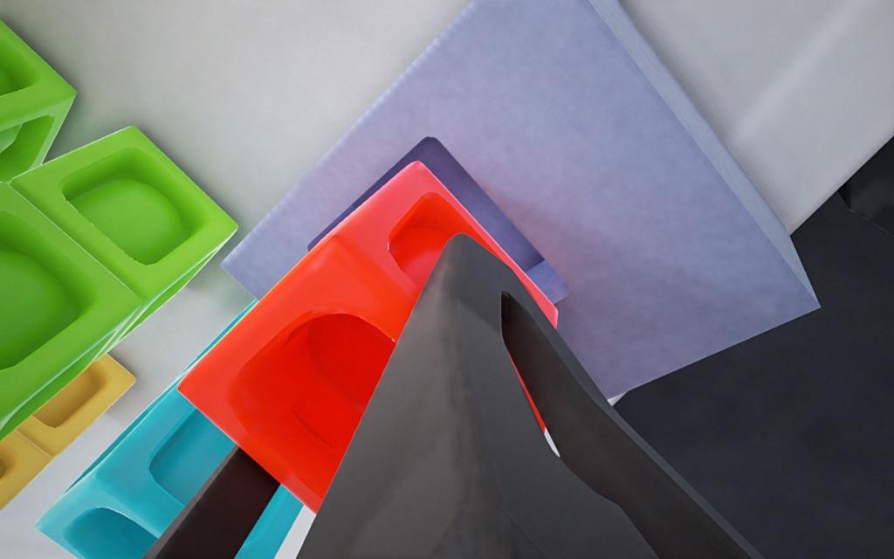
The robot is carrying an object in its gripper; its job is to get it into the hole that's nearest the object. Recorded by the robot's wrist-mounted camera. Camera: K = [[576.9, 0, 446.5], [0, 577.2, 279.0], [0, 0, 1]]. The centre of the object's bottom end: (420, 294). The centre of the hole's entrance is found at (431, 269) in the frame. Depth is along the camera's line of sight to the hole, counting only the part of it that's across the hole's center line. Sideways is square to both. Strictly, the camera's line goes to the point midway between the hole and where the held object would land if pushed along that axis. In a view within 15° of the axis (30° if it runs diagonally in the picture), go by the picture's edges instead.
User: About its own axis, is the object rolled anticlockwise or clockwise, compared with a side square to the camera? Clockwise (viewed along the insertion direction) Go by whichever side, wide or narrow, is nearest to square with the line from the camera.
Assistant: clockwise
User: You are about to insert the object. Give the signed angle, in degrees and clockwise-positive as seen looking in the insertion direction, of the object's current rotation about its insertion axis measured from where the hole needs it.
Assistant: -2°
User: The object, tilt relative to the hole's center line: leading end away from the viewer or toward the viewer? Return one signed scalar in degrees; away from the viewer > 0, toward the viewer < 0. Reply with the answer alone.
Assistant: 8
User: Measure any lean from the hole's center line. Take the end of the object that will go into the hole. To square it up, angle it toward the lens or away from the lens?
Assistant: Toward the lens
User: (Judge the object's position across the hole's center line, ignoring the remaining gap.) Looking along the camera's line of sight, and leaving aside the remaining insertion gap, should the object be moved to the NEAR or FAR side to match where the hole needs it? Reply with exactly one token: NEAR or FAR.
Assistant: NEAR
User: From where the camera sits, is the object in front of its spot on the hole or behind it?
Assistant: behind
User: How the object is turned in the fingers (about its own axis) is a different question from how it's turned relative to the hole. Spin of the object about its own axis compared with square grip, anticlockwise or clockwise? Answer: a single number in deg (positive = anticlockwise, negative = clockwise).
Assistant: 0
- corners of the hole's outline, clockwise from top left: (303, 248), (430, 131), (574, 292), (432, 374)
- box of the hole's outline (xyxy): [303, 131, 574, 374]
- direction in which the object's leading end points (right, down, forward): [0.22, -0.42, 0.88]
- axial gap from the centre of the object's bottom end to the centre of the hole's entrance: 7.1 mm
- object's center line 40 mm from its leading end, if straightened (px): (346, 426)
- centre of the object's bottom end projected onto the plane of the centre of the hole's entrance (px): (430, 277)
